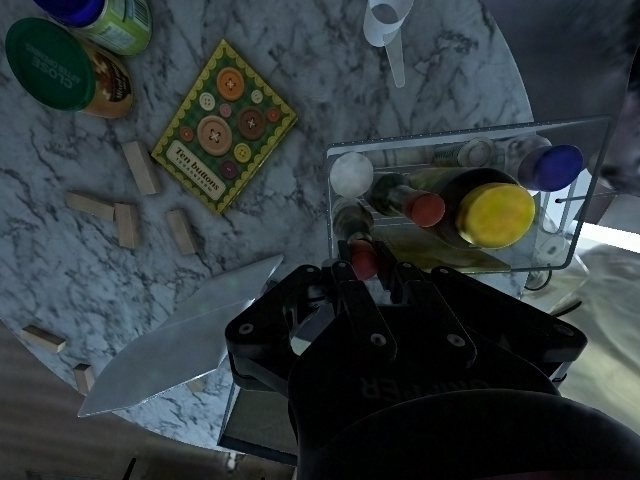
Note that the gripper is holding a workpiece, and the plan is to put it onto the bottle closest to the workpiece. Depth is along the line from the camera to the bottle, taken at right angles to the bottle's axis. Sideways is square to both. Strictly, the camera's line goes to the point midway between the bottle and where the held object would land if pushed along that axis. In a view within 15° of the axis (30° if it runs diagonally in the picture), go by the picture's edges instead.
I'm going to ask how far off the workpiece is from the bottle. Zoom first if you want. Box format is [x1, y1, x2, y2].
[300, 200, 400, 300]
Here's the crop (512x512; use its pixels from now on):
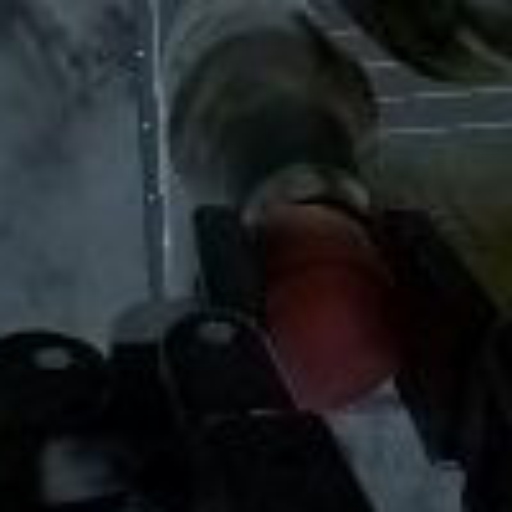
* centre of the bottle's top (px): (320, 260)
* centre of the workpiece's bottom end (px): (297, 277)
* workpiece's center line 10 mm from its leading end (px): (307, 309)
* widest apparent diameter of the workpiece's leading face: 162 px
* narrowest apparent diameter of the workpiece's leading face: 140 px
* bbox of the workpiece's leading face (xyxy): [217, 204, 378, 346]
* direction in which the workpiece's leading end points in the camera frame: [0.01, -0.41, 0.91]
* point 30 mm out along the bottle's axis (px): (352, 342)
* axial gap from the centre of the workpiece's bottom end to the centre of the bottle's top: 3 mm
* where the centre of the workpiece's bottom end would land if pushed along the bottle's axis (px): (295, 270)
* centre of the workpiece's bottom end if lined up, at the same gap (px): (322, 266)
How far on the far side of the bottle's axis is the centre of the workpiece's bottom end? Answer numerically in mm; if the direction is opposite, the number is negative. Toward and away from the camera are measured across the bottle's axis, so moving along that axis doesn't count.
0
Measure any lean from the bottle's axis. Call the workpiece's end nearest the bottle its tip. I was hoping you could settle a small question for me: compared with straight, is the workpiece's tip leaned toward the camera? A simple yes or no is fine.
Yes
